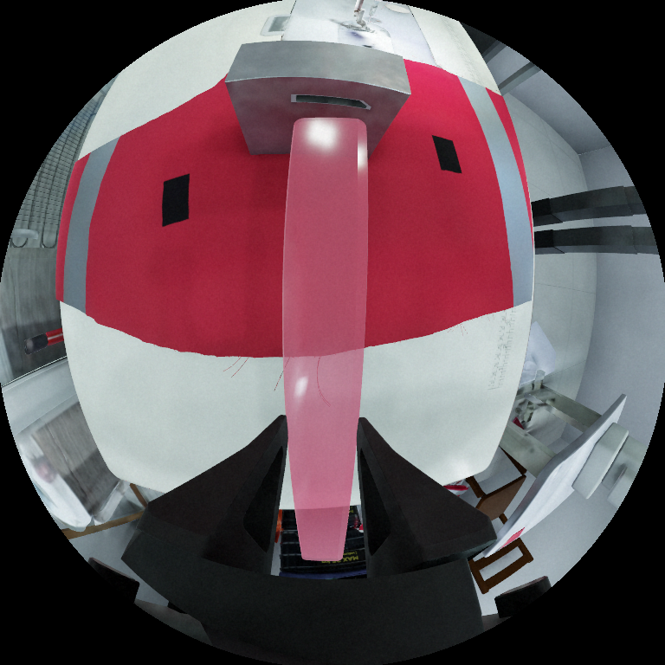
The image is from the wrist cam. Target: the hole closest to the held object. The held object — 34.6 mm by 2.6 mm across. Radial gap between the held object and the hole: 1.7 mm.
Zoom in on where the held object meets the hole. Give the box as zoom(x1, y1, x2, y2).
zoom(100, 10, 490, 400)
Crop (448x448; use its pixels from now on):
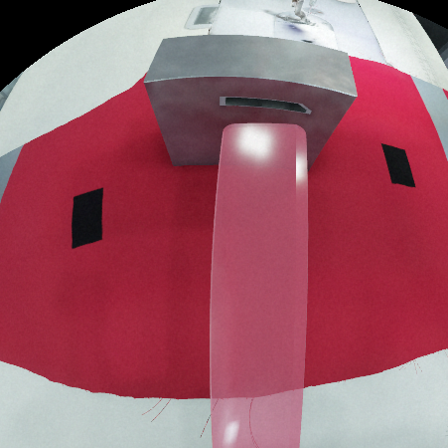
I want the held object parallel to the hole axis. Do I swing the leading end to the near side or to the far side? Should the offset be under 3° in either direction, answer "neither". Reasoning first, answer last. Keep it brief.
If it were straight, the held object would be seen about 49° from end-on
It's seen about 47° from end-on
Its tail end leans 49 - 47 = 2° to the near side, so its leading end points to the far side
Answer: neither
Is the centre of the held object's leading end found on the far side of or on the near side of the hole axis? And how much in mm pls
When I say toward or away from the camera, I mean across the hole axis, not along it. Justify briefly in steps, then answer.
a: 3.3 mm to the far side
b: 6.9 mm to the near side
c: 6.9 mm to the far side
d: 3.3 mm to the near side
Leading end at (264, 125), hole at (266, 103)
Gap along the axis ≈ 18.3 mm
Pushed straight in, it lands at (266, 99)
Its miss has a component of 4.4 px to the near side
Scale that way ≈ 1.35 px/mm
Offset = 4.4 / 1.35 = 3.3 mm
Answer: d
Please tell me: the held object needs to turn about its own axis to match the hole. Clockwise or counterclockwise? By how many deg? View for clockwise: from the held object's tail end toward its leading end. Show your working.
Across its leading end, its midline runs from (227, 125) to (302, 126)
Matched to the hole, that would run from (227, 122) to (301, 129)
So it's rolled about 8° counterclockwise
Answer: Clockwise, 8°
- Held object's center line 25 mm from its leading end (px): (263, 168)
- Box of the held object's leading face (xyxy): [226, 123, 301, 128]
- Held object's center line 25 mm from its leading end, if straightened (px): (263, 168)
